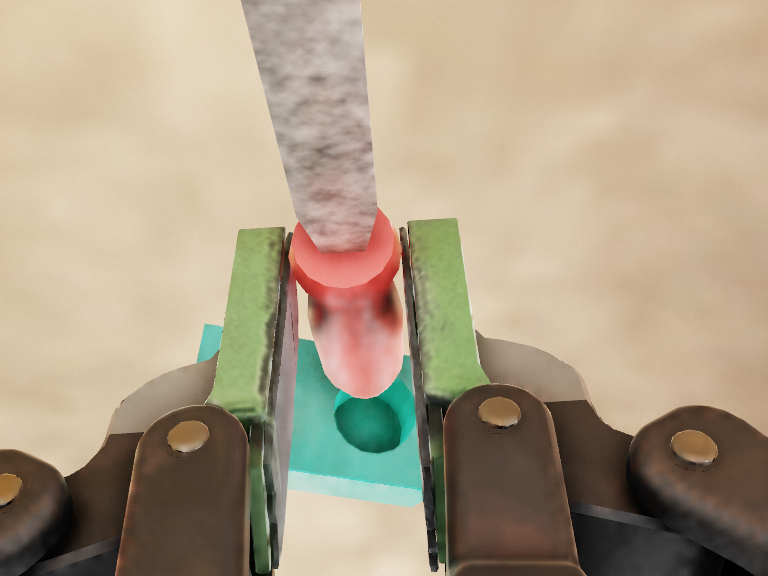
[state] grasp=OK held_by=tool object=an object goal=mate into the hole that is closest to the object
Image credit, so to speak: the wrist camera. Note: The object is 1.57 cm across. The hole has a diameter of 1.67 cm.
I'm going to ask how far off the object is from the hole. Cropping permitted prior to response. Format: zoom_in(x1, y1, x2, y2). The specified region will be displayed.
zoom_in(250, 250, 510, 510)
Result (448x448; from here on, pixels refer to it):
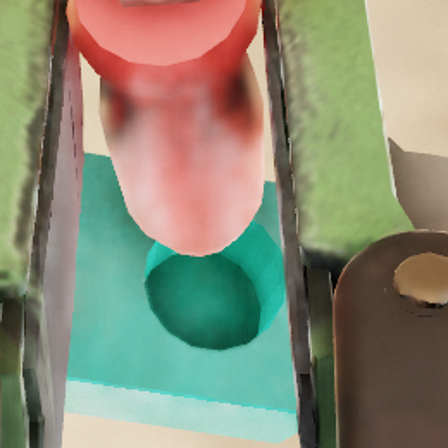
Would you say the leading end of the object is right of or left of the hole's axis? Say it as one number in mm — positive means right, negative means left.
-2.4
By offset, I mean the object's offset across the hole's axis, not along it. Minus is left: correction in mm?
2.4 mm
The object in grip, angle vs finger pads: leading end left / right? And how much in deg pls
0°
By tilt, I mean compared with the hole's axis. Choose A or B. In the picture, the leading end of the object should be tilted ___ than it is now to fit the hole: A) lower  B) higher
B
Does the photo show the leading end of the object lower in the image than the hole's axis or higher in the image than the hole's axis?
Higher
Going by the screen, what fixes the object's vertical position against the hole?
Bring it lower
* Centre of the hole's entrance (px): (215, 278)
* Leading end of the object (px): (197, 207)
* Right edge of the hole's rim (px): (287, 279)
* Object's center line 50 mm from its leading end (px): (169, 43)
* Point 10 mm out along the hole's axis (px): (224, 261)
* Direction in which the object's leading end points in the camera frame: [0.03, 0.37, 0.93]
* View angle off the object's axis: 17°
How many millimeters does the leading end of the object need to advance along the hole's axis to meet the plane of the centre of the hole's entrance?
Hard to tell when looking along the axis: probably 0 to 13 mm. A look from the side would help.
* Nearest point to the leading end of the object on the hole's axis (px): (217, 274)
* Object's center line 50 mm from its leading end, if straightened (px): (245, 74)
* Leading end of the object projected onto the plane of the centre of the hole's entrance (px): (196, 211)
